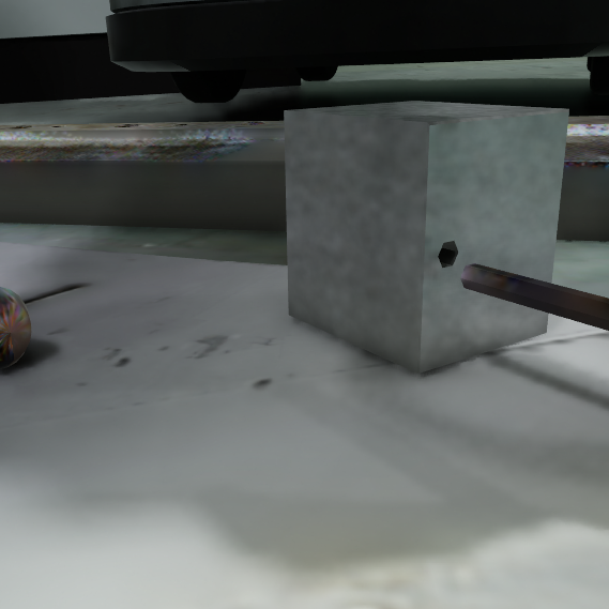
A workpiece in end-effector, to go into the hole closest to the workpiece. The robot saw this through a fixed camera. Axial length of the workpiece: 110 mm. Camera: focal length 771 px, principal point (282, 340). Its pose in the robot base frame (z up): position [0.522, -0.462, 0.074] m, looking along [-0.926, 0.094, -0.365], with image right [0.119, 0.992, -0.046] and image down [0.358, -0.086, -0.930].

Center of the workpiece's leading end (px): (469, 275)
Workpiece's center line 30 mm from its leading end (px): (595, 310)
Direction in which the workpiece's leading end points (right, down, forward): [-0.56, -0.27, 0.78]
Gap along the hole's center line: 6.5 mm
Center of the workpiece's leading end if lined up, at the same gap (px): (470, 260)
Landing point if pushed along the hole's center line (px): (446, 269)
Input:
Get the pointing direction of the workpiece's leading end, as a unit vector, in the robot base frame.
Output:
[-0.89, -0.46, 0.00]
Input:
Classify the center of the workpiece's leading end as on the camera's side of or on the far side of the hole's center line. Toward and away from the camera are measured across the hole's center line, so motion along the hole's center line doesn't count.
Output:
Far side
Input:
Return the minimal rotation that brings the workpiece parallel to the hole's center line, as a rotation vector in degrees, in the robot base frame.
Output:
[0, 0, 0]
